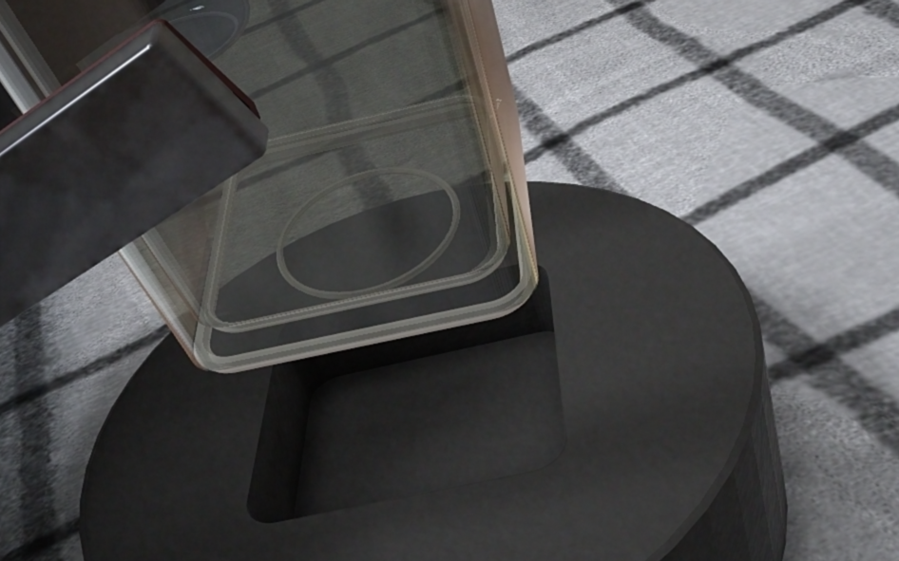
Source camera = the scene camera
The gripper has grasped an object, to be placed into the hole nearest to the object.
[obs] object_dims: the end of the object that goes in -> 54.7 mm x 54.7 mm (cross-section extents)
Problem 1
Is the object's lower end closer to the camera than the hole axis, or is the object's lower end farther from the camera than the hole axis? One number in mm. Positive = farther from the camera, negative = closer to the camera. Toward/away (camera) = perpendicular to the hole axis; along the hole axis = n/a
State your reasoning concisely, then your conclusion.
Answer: Leading end at (368,232), hole at (407,381)
Gap along the axis ≈ 33.4 mm
Pushed straight in, it lands at (428,378)
Its miss has a component of 5.3 px closer to the camera
Scale that way ≈ 3.51 px/mm
Offset = 5.3 / 3.51 = 1.5 mm
So: -1.5

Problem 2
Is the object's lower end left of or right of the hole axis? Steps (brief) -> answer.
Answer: Leading end at (368,232), hole at (407,381)
Gap along the axis ≈ 33.4 mm
Pushed straight in, it lands at (428,378)
Its miss has a component of 21.1 px right
Scale that way ≈ 5.54 px/mm
Offset = 21.1 / 5.54 = 3.8 mm
So: right

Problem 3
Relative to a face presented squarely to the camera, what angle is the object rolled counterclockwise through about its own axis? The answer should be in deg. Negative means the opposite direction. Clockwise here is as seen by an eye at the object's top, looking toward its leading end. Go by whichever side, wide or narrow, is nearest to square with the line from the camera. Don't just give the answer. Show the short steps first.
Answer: Across its leading end, its midline runs from (213,266) to (529,196)
Square to the camera, that would run from (213,295) to (520,170)
So it's rolled about 16° clockwise
So: -16

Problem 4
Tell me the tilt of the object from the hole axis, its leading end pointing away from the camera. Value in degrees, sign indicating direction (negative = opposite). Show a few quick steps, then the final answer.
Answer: Leading end at (368,232)
30 mm back along its center line: (305,80)
If it were straight, that would be at (302,71)
The difference has a component of 8.5 px closer to the camera
At about 2.8 px/mm, that's 8.5 / 2.8 = 3.0 mm
Its top leans asin(3.0 / 30) = 6° that way, so its leading end points farther from the camera
So: +6

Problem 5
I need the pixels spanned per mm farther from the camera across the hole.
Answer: 3.5

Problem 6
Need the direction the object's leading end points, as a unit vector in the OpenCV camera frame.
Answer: [0.24, 0.69, 0.68]
